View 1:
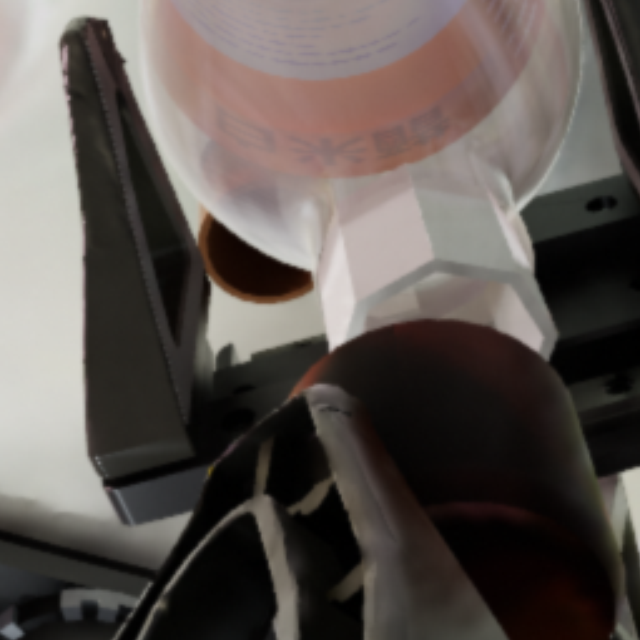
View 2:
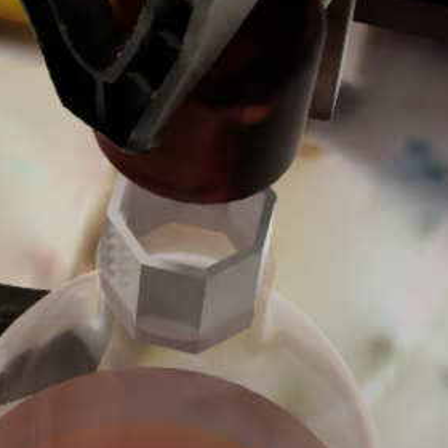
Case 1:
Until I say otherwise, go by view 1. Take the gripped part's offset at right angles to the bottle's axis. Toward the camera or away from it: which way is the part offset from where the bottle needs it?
Toward

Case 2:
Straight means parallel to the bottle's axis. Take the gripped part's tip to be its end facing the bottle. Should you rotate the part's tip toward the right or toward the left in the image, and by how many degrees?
Toward the left, 3°

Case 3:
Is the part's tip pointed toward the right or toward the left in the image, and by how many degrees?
Toward the right, 3°

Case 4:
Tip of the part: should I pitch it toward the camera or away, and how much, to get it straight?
Toward, 4°

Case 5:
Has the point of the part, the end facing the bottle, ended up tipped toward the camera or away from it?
Away from it

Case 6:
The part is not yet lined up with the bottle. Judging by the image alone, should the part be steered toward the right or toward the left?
Toward the right

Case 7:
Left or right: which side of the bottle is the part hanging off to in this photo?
left
